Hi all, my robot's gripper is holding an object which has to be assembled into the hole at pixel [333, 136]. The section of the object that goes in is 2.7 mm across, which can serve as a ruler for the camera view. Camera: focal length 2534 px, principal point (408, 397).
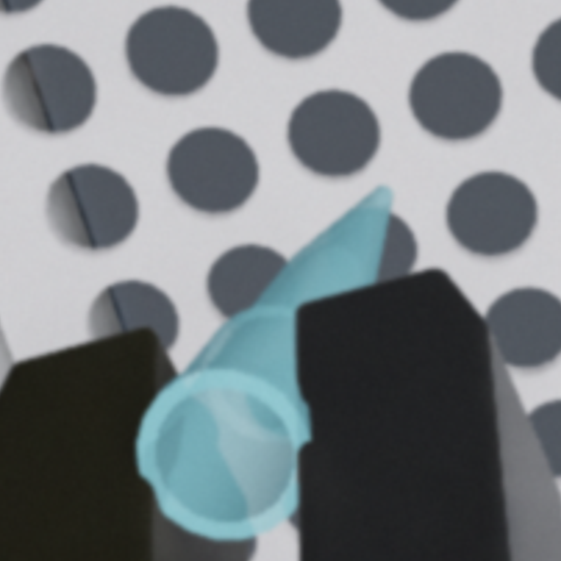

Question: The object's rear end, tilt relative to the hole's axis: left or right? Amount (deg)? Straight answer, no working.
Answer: left, 6.7°
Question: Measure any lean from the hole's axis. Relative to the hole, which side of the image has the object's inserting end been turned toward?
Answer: Right
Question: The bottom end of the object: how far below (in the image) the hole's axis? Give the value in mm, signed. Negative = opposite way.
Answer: 2.0
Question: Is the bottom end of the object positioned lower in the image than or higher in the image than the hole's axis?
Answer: lower
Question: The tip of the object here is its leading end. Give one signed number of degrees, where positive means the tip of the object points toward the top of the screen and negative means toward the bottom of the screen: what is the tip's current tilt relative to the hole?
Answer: -3.2
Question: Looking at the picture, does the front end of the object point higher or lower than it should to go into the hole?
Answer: lower
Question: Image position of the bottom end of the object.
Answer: (383, 195)
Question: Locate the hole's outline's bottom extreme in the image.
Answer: (333, 182)
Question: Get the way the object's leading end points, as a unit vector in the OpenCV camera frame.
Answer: [0.11, -0.27, 0.96]
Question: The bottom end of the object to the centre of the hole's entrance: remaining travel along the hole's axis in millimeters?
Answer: Hard to tell from nearly end-on: roughly 2 to 24 mm. A side view would help.
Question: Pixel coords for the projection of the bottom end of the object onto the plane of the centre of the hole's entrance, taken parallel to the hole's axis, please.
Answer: (383, 159)
